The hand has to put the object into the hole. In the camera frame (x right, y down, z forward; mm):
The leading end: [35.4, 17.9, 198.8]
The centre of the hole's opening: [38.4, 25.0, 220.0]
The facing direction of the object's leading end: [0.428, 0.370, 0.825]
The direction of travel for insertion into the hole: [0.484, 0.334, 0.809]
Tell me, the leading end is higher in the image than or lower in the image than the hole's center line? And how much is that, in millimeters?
lower, 1.5 mm
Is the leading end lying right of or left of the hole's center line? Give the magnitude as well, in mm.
right, 8.2 mm
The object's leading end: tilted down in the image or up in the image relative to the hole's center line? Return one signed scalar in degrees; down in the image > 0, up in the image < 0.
+1.6
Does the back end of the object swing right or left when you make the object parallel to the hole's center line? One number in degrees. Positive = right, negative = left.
-3.6
